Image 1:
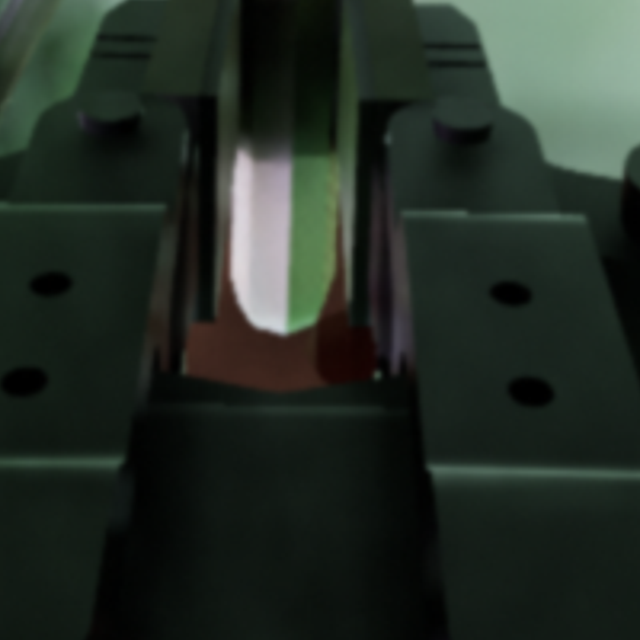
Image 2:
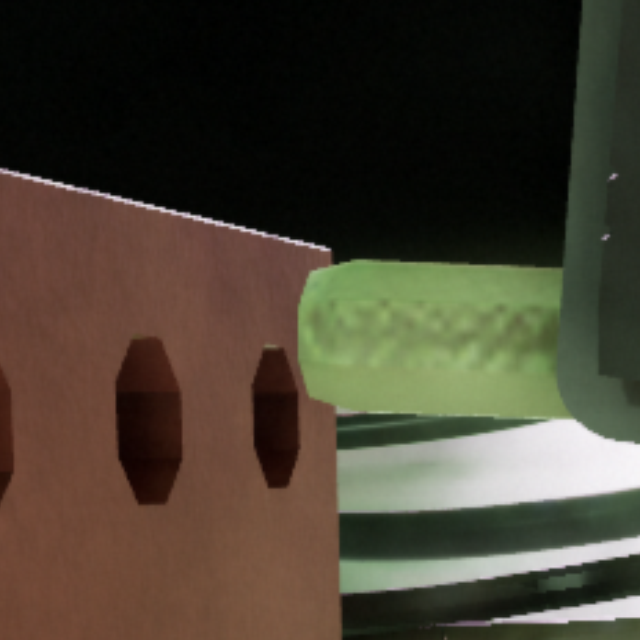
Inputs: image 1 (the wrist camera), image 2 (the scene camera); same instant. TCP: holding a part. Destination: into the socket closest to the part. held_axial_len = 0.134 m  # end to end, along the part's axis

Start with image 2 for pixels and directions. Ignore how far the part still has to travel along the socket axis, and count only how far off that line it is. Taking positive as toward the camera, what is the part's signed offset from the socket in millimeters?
-8 mm

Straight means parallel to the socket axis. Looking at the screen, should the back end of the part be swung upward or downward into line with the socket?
upward

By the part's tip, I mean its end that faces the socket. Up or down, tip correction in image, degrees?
Down 2°

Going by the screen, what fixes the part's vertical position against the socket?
Bring it lower
